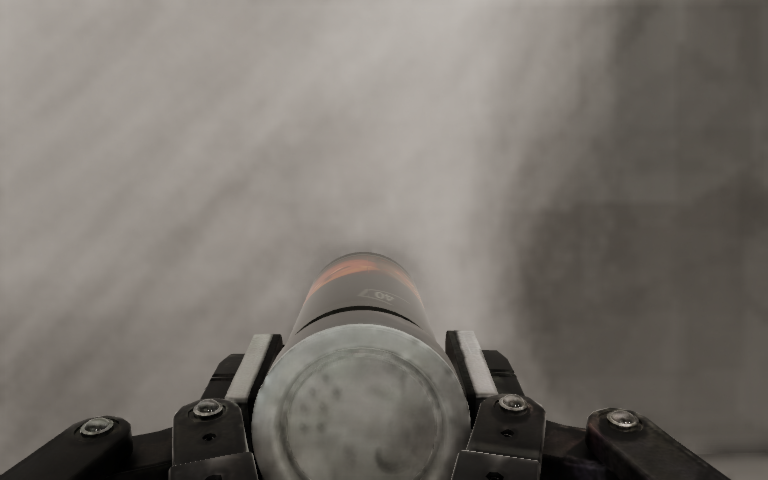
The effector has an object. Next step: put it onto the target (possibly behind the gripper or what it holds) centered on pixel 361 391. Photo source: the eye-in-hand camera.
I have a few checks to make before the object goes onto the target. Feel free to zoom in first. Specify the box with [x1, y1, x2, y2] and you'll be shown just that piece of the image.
[190, 150, 520, 480]
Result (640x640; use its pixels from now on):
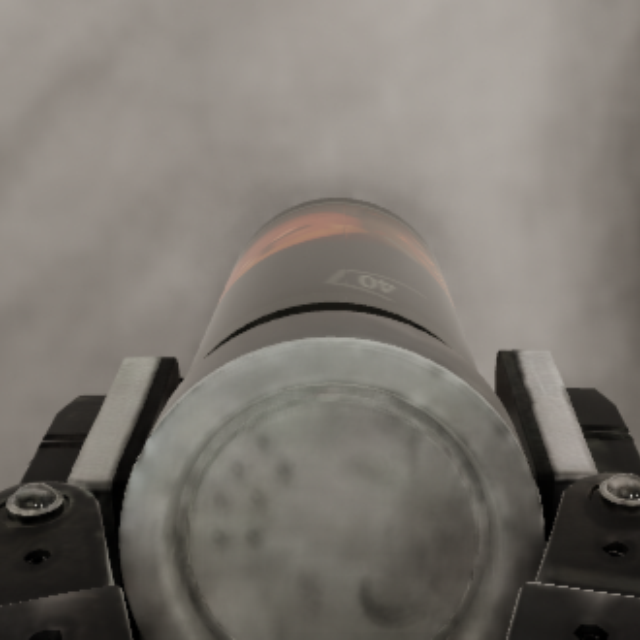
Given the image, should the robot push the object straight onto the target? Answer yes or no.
No. Move the object 3.4 mm away from the viewer. Then slide it straight on.
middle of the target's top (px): (332, 467)
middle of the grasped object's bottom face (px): (334, 500)
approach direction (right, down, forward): [-0.02, -0.14, 0.99]
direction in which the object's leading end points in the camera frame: [-0.01, -0.12, 0.99]
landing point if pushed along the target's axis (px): (336, 440)
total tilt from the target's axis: 1°
